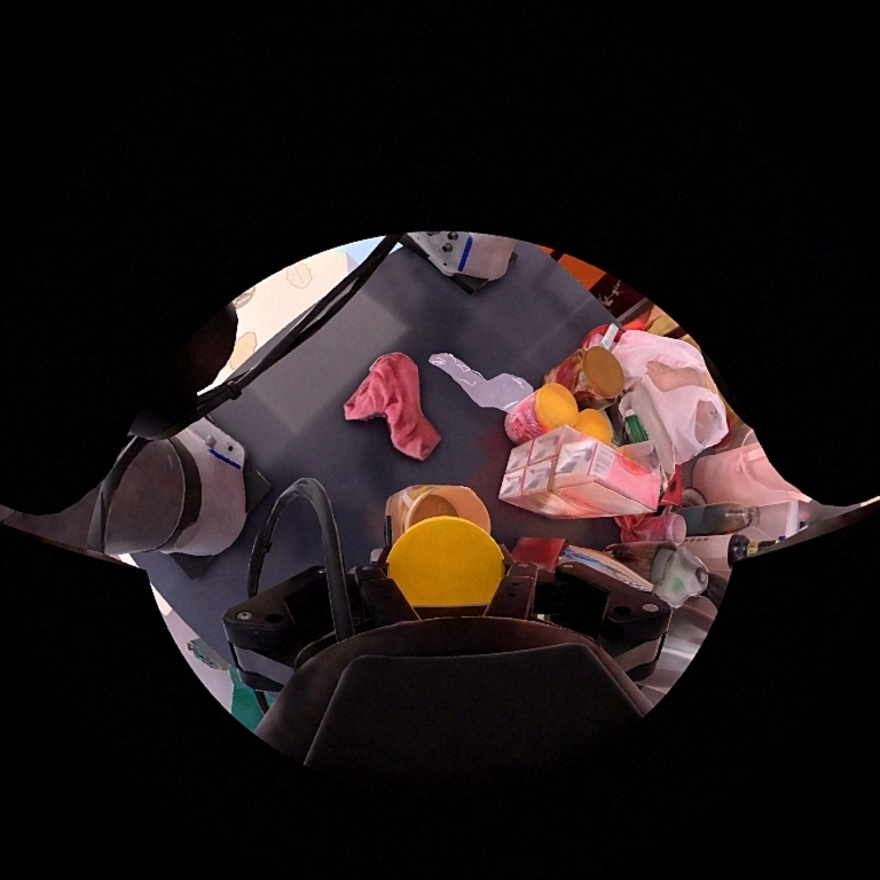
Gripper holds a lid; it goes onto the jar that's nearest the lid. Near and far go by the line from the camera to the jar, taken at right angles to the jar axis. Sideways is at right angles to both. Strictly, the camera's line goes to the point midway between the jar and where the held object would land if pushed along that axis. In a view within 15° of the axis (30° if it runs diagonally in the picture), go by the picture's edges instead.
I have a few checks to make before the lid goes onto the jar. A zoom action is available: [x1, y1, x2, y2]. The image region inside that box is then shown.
[330, 460, 560, 690]
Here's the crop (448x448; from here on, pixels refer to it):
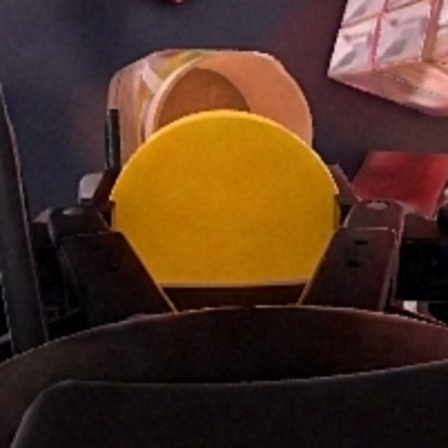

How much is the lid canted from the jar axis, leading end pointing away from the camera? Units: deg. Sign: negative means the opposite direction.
13

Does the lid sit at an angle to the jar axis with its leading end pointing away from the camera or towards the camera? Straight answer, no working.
away

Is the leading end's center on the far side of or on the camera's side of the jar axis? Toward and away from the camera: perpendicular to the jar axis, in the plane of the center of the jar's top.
camera's side

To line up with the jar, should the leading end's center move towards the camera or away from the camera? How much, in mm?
5.7 mm away

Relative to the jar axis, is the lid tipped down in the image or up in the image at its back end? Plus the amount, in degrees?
9 deg down

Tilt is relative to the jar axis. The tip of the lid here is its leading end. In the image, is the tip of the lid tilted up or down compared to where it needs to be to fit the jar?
up

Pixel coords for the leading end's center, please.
(223, 217)

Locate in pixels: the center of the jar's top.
(235, 134)

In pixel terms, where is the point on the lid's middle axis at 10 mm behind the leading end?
(224, 226)

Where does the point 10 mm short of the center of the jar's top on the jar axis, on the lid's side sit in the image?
(246, 134)

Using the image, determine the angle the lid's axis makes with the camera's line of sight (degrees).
14

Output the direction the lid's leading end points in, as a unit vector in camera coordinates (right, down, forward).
[-0.01, 0.16, 0.99]

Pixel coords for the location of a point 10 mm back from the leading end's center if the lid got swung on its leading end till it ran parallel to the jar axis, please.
(235, 223)

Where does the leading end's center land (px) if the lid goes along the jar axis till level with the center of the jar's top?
(197, 203)
